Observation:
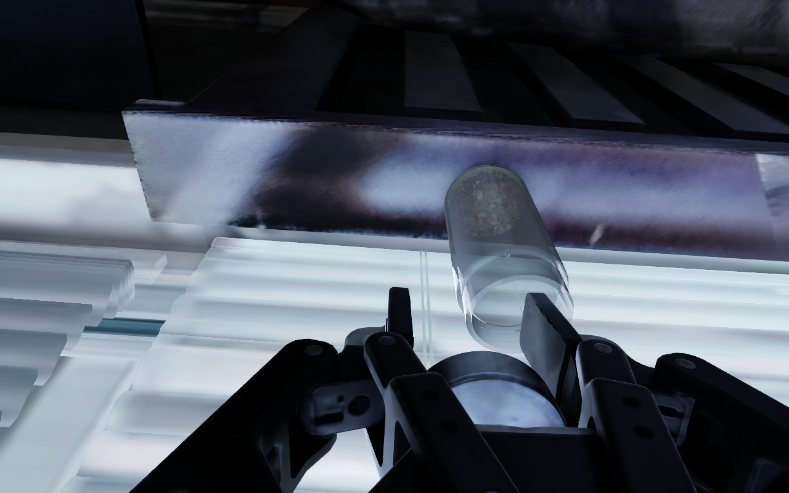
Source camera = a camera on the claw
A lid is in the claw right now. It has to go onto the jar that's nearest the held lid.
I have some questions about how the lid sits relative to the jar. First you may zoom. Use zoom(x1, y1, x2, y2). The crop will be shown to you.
zoom(290, 93, 690, 493)
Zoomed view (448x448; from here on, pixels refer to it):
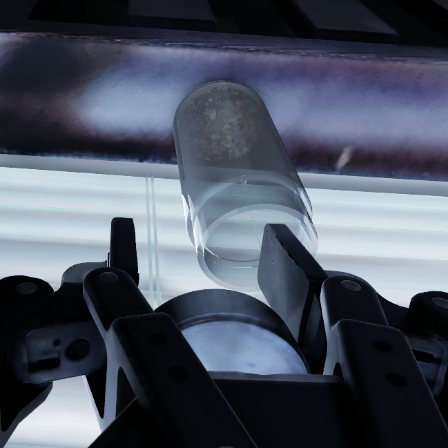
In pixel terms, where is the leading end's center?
(210, 364)
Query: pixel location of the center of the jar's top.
(257, 250)
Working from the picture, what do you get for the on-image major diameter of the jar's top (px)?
122
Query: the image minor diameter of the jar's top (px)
87
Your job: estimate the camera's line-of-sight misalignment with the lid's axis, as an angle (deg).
36.2
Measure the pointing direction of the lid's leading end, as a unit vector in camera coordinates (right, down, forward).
[0.00, -0.25, 0.97]
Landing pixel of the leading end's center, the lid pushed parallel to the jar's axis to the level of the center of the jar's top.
(195, 258)
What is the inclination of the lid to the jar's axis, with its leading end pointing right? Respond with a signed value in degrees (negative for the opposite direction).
-6.2
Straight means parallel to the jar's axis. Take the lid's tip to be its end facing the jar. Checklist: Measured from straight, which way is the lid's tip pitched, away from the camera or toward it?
The tip is pitched 18.8° away from the camera.
